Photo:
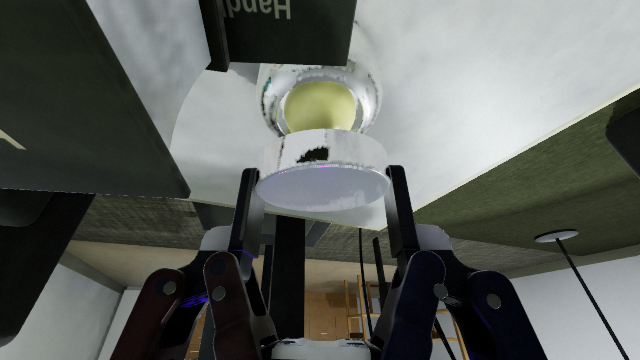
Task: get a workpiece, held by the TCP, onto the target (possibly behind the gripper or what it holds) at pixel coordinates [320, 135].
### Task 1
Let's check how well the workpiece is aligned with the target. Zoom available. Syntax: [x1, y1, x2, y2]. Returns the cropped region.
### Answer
[220, 60, 420, 260]
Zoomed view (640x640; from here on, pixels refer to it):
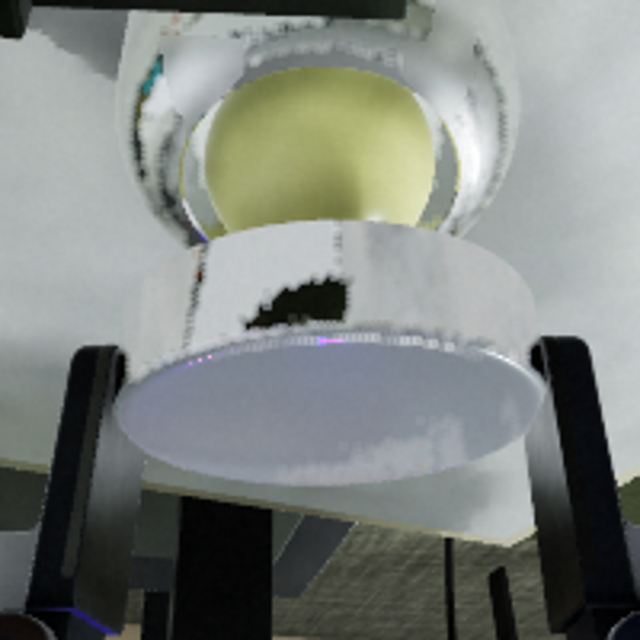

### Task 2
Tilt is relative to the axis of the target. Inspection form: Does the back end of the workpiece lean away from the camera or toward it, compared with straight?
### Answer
The back end leans 9° away from the camera.

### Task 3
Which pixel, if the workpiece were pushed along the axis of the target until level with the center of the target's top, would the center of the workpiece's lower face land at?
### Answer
[323, 240]

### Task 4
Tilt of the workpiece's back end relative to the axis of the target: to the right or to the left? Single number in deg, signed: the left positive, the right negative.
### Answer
0

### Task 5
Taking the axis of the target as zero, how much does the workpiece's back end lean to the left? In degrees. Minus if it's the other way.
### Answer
0

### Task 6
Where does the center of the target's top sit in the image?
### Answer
[322, 240]

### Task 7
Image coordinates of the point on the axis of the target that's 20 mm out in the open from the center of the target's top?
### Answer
[325, 334]

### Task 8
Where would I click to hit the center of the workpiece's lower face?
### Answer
[327, 339]

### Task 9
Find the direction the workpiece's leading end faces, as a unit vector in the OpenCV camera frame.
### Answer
[-0.03, -0.92, 0.40]

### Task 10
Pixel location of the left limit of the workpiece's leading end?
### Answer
[127, 347]

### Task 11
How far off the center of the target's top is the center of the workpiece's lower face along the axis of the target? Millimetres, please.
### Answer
21 mm

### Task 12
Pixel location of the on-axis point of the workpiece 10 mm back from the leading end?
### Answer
[329, 398]
